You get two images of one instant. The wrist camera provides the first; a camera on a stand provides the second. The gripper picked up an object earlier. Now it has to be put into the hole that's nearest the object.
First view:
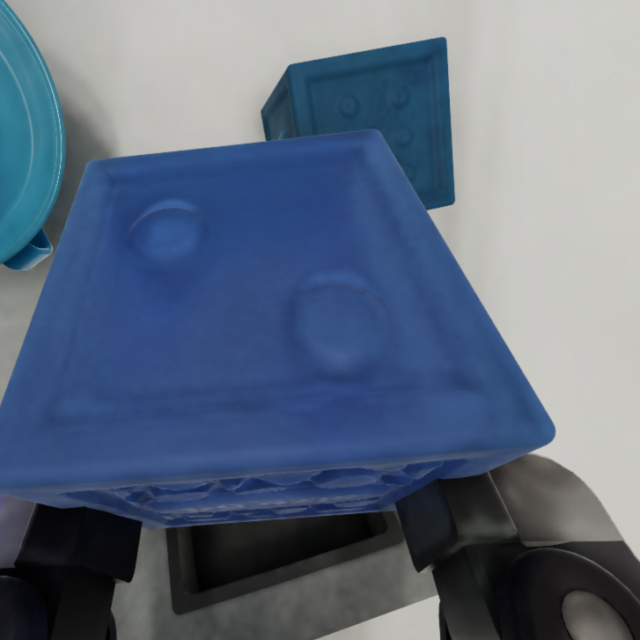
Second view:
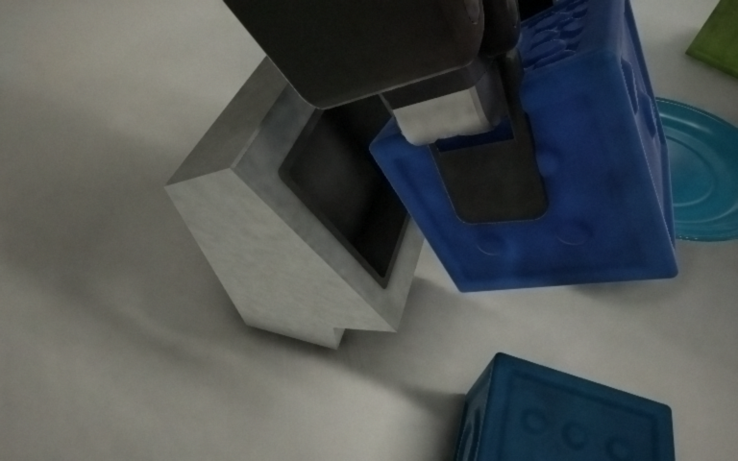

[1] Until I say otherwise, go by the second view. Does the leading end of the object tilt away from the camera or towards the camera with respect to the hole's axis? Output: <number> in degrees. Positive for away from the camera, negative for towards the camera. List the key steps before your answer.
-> If it were straight, the object would be seen about 65° from end-on
It's seen about 62° from end-on
Its rear end leans 65 - 62 = 3° towards the camera, so its leading end points away from the camera
Answer: +3
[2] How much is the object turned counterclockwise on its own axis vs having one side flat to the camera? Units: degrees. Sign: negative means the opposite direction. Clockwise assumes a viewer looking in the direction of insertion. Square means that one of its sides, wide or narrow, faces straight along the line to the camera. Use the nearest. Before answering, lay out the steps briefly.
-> Across its leading end, its midline runs from [403, 97] to [481, 236]
Square to the camera, that would run from [423, 87] to [467, 256]
So it's rolled about 28° counterclockwise
Answer: +28
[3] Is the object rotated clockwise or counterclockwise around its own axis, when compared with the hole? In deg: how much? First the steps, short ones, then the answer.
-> Across its leading end, its midline runs from [403, 97] to [481, 236]
Matched to the hole, that would run from [397, 107] to [483, 225]
So it's rolled about 11° clockwise
Answer: 11° clockwise
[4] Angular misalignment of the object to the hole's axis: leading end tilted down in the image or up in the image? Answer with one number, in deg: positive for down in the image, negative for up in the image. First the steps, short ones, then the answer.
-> Leading end at [445, 173]
50 mm back along its center line: [631, 122]
If it were straight, that would be at [635, 139]
The difference has a component of 17.6 px up in the image
At about 4.26 px/mm, that's 17.6 / 4.26 = 4.1 mm
Its rear end leans asin(4.1 / 50) = 5° that way, so its leading end points down in the image
Answer: +5
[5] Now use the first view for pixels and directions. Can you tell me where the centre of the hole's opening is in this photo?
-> [259, 455]
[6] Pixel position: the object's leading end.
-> [260, 395]
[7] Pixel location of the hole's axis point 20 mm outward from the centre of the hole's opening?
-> [254, 428]
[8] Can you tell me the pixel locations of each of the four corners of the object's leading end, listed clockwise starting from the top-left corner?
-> [163, 318], [340, 299], [403, 510], [145, 533]
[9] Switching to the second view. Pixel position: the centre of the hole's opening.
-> [368, 172]
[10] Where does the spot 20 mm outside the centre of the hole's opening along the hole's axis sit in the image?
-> [418, 162]
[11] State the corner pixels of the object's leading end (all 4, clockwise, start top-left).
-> [433, 59], [497, 189], [459, 296], [364, 148]
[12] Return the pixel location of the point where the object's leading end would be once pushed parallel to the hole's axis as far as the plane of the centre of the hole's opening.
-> [371, 187]
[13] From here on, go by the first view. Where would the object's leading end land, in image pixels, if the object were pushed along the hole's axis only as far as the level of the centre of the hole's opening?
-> [266, 439]
